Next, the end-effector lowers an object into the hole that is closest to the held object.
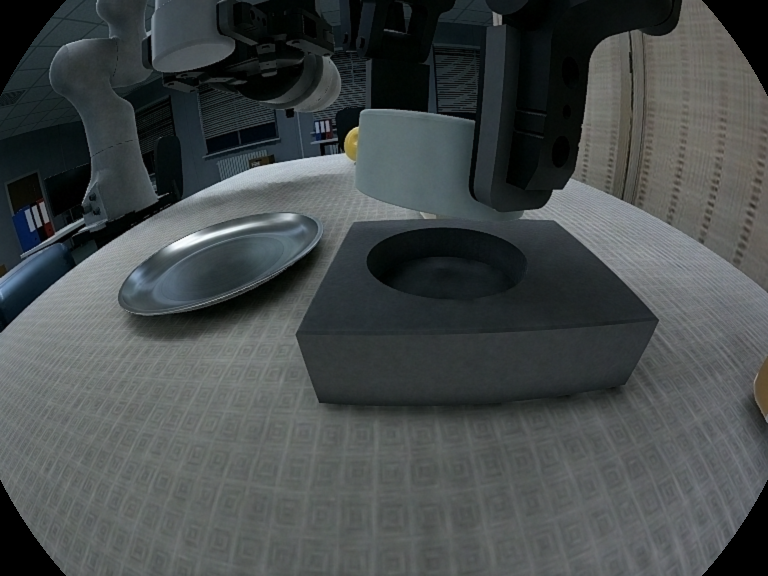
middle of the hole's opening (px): (447, 254)
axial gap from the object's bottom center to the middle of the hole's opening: 21 mm
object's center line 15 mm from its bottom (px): (447, 144)
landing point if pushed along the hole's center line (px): (439, 254)
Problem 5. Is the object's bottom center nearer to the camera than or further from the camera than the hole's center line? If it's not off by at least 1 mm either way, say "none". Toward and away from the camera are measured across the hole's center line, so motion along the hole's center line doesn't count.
none
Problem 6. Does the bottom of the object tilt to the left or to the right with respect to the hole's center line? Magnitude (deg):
10° left
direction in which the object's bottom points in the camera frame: [-0.10, 0.85, 0.53]
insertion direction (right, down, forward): [0.07, 0.85, 0.51]
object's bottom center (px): (439, 192)
